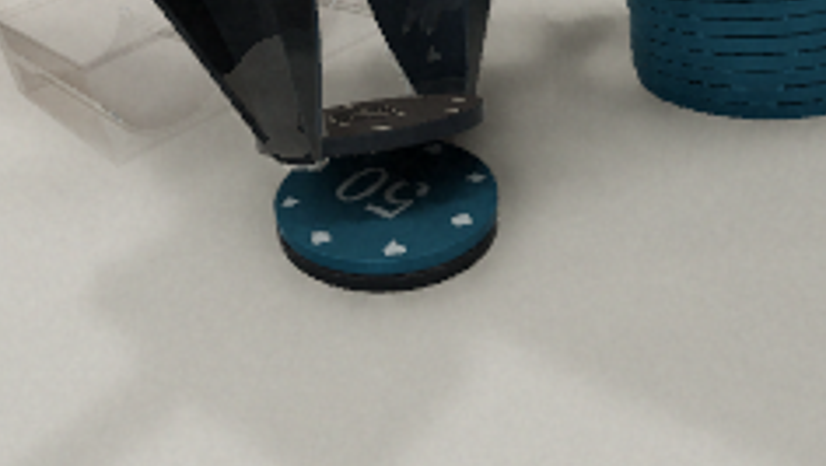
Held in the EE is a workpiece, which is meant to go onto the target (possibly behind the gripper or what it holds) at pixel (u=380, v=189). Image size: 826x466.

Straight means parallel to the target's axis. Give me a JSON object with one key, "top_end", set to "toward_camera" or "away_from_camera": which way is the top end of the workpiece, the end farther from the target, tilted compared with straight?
{"top_end": "away_from_camera"}

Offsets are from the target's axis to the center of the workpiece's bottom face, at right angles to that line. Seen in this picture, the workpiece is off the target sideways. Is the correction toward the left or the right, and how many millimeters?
Toward the right, 1.0 mm
